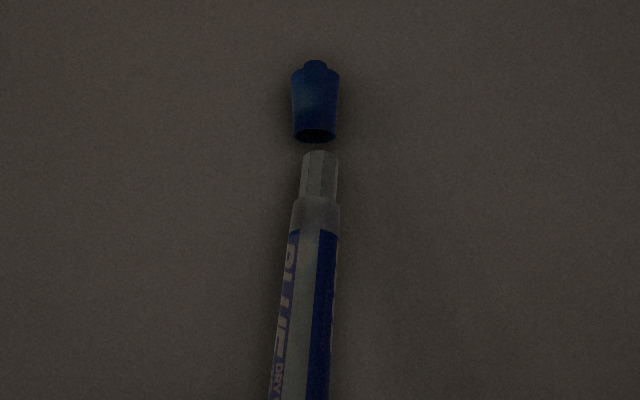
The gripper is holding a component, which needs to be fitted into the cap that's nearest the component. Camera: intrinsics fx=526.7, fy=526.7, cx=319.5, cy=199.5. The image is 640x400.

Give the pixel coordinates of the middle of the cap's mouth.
(314, 136)
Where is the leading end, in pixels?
(321, 159)
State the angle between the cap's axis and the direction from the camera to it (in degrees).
68.1
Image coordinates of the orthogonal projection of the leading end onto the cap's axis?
(314, 161)
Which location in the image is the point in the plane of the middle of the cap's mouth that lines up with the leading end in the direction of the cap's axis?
(321, 133)
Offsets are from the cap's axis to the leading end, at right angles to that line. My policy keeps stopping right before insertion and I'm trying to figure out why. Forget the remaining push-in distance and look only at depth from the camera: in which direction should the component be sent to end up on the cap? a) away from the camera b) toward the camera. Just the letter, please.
a
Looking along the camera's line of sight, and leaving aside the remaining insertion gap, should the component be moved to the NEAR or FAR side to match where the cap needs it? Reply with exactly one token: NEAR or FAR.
FAR
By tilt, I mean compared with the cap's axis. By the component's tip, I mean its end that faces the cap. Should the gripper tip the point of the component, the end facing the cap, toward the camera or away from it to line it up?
Toward the camera
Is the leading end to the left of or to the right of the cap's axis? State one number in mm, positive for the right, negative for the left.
2.5
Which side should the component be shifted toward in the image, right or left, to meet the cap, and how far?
Left, 2.5 mm
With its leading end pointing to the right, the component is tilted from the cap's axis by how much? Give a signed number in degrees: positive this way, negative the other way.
4.4
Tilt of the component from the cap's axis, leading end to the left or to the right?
Right
